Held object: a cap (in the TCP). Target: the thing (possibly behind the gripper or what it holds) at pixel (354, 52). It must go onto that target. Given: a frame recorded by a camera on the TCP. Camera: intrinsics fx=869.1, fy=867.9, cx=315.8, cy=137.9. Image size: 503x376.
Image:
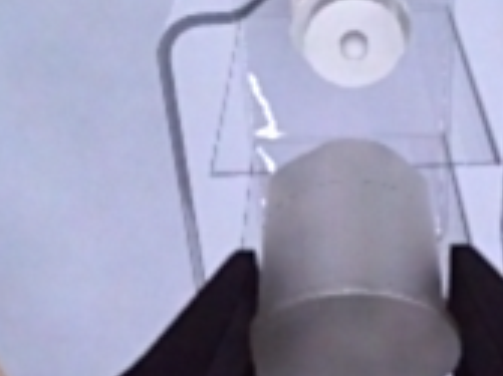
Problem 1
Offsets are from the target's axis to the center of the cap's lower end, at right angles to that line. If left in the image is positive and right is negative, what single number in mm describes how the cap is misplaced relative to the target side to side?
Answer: +2.5 mm

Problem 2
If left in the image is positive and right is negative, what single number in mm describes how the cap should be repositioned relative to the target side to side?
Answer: -2.5 mm

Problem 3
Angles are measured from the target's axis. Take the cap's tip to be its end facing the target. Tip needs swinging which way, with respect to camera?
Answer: Away from the camera.
